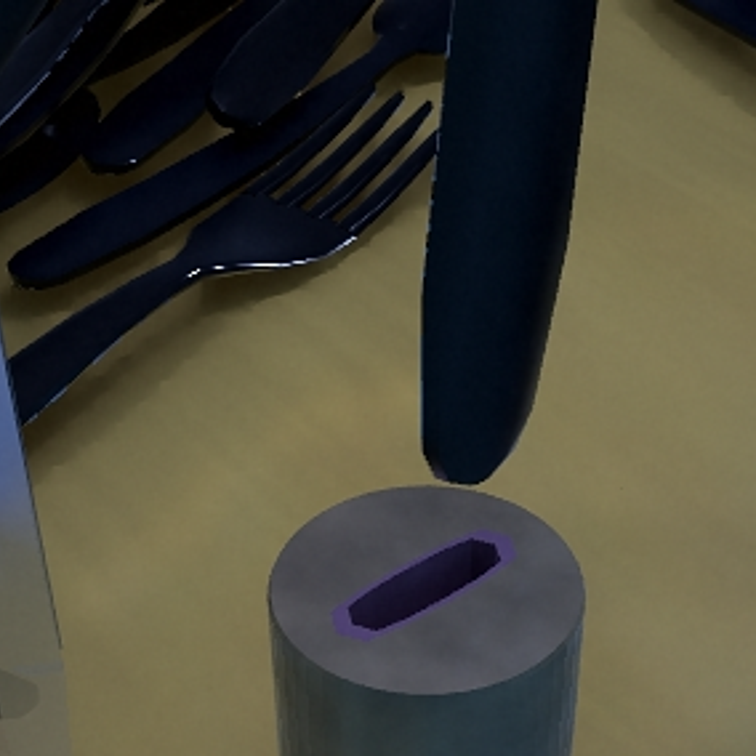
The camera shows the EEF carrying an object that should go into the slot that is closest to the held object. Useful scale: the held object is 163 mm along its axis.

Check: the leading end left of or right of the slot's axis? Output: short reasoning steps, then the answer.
Leading end at (473, 472), slot at (425, 583)
Gap along the axis ≈ 15.7 mm
Pushed straight in, it lands at (468, 614)
Its miss has a component of 44.4 px right
Scale that way ≈ 11.6 px/mm
Offset = 44.4 / 11.6 = 3.8 mm
Final answer: Right

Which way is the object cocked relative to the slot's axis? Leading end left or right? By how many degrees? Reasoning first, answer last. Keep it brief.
Leading end at (473, 472)
30 mm back along its center line: (502, 147)
If it were straight, that would be at (483, 133)
The difference has a component of 19.0 px right
At about 14.68 px/mm, that's 19.0 / 14.68 = 1.3 mm
Its top leans asin(1.3 / 30) = 2° that way, so its leading end points left
Final answer: 2 deg left

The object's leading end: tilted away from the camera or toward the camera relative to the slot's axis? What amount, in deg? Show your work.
If it were straight, the object would be seen about 51° from end-on
It's seen about 48° from end-on
Its top leans 51 - 48 = 3° toward the camera, so its leading end points away from the camera
Final answer: 3 deg away

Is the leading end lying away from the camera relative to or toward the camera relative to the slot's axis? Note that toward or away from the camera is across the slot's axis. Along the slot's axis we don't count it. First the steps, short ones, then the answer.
Leading end at (473, 472), slot at (425, 583)
Gap along the axis ≈ 15.7 mm
Pushed straight in, it lands at (468, 614)
Its miss has a component of 30.4 px toward the camera
Scale that way ≈ 7.79 px/mm
Offset = 30.4 / 7.79 = 3.9 mm
Final answer: Toward

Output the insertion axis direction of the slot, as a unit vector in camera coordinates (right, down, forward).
[0.08, 0.72, 0.69]

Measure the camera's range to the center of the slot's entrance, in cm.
16.6 cm
